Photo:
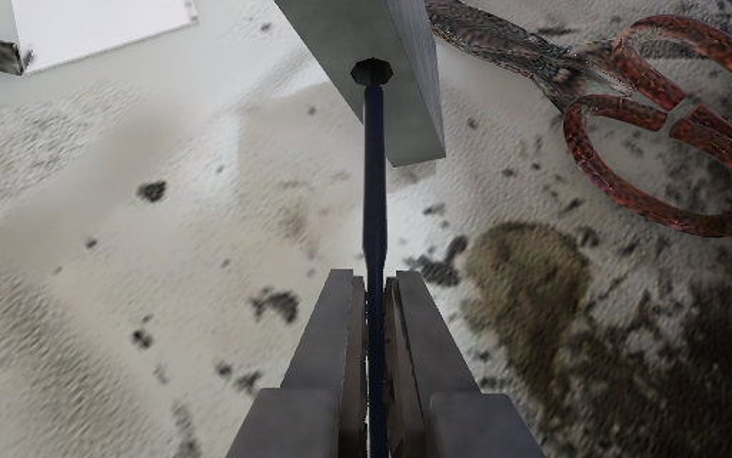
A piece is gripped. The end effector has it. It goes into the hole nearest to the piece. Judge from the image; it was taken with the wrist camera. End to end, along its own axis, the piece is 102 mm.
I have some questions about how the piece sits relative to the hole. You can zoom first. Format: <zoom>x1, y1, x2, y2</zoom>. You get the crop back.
<zoom>270, 30, 450, 210</zoom>
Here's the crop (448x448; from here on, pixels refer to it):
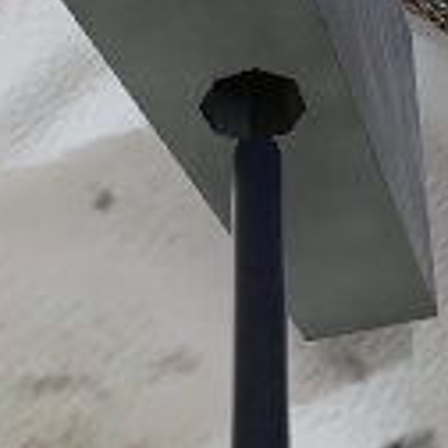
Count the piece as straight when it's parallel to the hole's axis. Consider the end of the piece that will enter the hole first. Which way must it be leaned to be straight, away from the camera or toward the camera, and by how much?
Toward the camera, 14°
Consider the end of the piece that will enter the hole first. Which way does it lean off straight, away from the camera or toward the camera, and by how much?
Away from the camera, 14°
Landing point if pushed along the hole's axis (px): (256, 111)
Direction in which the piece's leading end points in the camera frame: [0.00, -0.85, 0.52]
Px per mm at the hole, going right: 9.4
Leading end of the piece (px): (257, 154)
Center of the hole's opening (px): (253, 107)
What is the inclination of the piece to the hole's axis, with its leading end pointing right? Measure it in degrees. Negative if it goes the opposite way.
1
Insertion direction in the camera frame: [-0.02, -0.96, 0.29]
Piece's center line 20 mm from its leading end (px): (259, 296)
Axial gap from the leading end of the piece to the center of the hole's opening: 5.5 mm
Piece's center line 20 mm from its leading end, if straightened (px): (263, 326)
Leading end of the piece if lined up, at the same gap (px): (254, 151)
